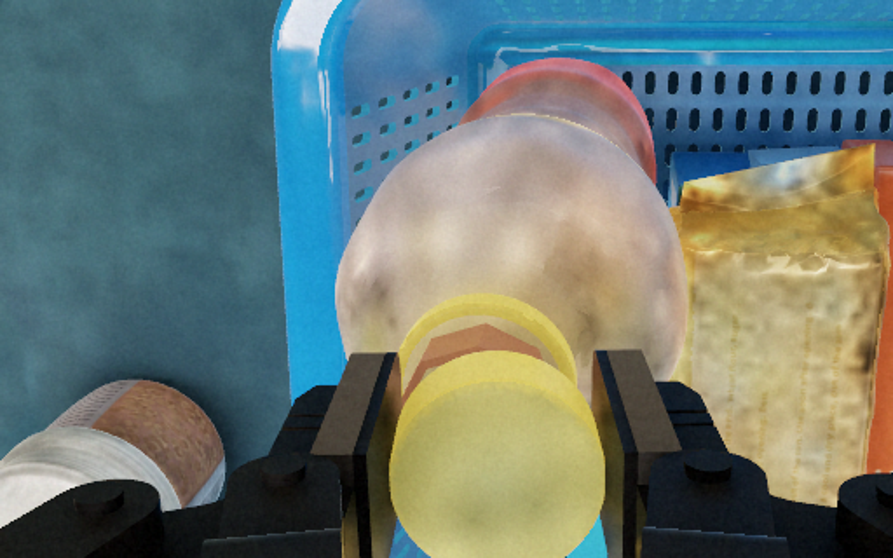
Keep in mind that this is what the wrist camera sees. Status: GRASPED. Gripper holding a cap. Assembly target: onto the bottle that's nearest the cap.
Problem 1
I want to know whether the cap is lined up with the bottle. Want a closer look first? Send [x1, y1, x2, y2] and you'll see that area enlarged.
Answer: [250, 148, 660, 558]
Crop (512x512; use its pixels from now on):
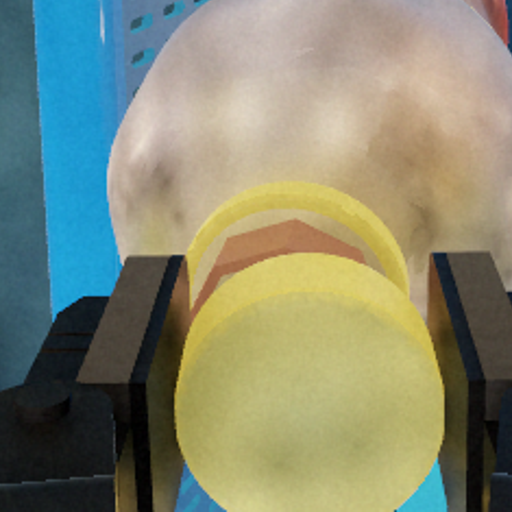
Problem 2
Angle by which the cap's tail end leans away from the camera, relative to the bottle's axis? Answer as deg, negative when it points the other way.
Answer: -4.3
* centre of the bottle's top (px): [279, 339]
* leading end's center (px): [308, 367]
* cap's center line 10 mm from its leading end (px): [309, 405]
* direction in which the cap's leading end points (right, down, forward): [0.03, -0.27, 0.96]
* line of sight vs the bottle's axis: 26.6°
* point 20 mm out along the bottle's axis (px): [254, 420]
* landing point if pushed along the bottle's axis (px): [313, 346]
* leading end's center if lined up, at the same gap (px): [273, 360]
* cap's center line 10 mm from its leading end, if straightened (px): [297, 408]
